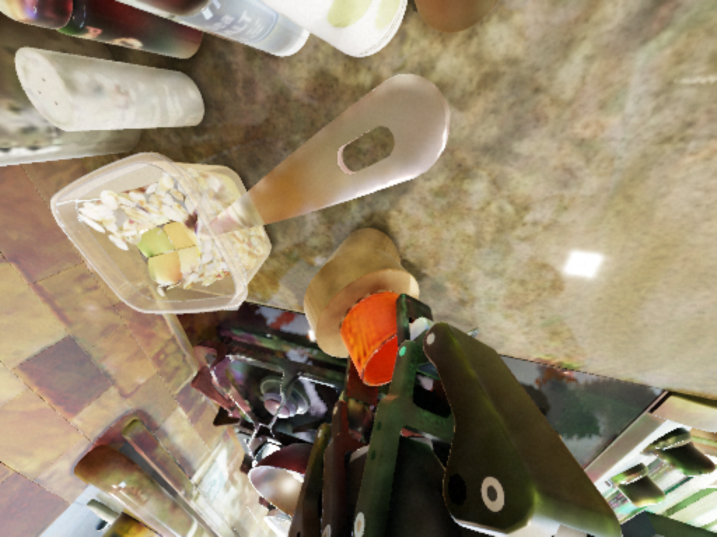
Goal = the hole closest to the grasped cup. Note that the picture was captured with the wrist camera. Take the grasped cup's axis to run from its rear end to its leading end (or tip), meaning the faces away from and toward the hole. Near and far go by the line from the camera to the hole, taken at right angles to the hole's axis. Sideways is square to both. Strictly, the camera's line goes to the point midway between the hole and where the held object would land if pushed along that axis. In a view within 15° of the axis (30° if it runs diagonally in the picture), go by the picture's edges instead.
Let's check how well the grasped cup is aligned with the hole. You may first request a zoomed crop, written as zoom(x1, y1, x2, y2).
zoom(320, 260, 470, 410)
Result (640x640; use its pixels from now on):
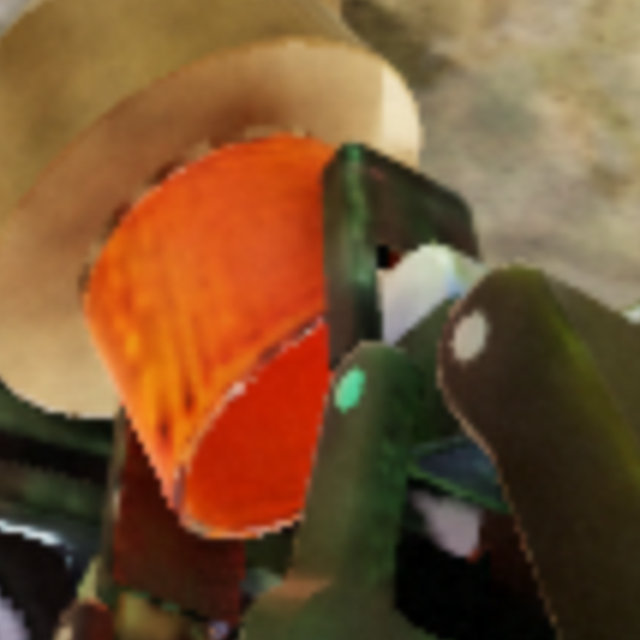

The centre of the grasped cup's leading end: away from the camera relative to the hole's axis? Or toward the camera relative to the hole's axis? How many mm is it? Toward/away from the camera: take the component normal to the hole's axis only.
toward, 8.7 mm

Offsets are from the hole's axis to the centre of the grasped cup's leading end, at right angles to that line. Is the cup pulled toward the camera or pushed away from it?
pulled

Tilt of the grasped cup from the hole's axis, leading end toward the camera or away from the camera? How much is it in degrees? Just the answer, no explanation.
toward, 1 deg

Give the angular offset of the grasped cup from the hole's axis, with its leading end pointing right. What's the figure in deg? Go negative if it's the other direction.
0

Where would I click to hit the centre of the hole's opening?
[217, 246]

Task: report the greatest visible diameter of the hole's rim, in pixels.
301 px

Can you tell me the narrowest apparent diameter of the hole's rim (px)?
176 px

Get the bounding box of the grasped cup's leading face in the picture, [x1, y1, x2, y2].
[82, 127, 347, 355]

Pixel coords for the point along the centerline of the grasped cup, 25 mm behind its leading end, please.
[304, 365]

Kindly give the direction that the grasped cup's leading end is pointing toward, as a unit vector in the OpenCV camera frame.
[-0.45, -0.55, 0.70]

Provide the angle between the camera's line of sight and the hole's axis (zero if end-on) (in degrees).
55 deg

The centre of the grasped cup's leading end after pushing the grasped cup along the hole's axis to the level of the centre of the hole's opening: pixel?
[201, 220]

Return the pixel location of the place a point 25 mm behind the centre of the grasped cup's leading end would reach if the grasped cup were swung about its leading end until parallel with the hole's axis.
[302, 364]
